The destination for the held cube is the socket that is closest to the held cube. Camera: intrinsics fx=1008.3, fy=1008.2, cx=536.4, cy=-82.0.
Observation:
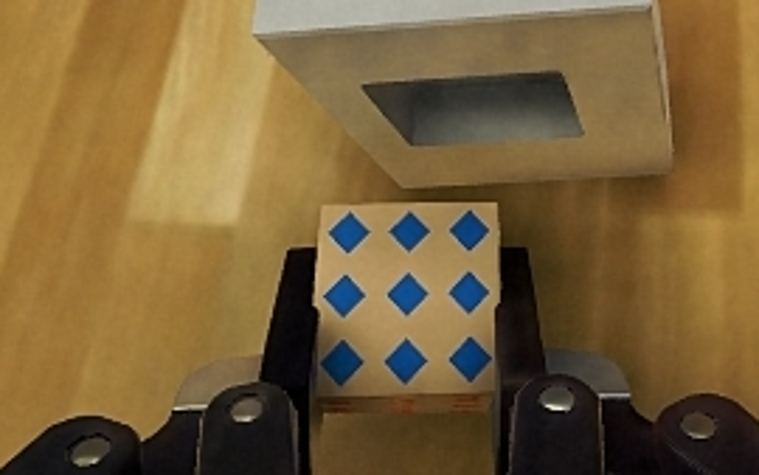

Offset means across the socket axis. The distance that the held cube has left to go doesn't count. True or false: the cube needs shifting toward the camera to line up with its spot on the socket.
True
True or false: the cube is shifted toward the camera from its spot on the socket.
False
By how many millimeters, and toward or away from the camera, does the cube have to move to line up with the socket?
16.2 mm toward the camera.
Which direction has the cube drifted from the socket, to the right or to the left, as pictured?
It has drifted to the left.
